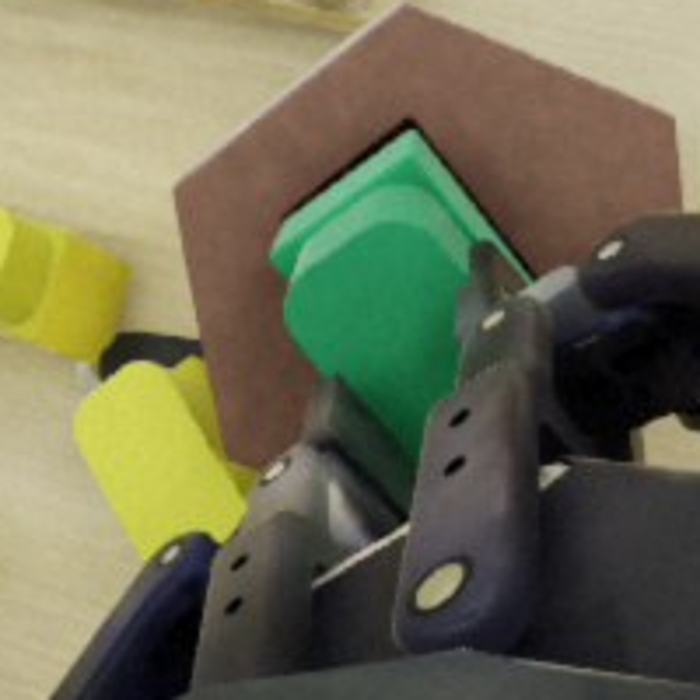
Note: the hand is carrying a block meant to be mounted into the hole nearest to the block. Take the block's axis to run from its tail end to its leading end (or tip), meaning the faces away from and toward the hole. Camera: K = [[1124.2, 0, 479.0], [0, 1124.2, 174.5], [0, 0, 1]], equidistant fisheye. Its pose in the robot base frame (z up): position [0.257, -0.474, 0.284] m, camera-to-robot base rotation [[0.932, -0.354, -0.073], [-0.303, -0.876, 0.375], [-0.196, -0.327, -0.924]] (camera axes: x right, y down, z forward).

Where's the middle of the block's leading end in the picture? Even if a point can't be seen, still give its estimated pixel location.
[447, 304]
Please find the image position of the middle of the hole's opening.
[445, 294]
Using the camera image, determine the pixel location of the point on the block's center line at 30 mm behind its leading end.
[449, 371]
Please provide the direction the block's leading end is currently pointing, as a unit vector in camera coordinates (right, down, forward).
[-0.04, -0.26, 0.97]
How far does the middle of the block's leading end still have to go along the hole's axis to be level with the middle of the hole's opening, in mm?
9.1 mm
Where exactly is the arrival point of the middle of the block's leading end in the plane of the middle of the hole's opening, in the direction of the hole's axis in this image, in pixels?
[444, 291]
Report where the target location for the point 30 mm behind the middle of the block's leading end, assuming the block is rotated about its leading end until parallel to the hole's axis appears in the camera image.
[461, 356]
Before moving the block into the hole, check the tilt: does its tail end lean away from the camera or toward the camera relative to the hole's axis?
Away
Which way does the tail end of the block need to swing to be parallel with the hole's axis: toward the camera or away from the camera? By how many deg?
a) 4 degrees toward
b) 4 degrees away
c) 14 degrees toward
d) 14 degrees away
a
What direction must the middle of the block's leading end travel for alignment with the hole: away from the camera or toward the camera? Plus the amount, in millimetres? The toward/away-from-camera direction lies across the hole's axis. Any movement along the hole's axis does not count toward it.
Away, 0.7 mm
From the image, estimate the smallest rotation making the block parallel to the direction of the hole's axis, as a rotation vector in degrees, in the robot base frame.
[-3, 4, 3]
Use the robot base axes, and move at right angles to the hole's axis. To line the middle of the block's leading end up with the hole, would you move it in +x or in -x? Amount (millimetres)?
-x, 0.1 mm
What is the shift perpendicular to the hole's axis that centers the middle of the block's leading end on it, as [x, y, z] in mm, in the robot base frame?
[-0.1, -0.6, -0.4]
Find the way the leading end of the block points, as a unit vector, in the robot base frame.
[-0.01, 0.60, -0.80]
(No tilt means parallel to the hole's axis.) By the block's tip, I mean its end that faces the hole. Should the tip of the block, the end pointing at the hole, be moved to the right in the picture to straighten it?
No
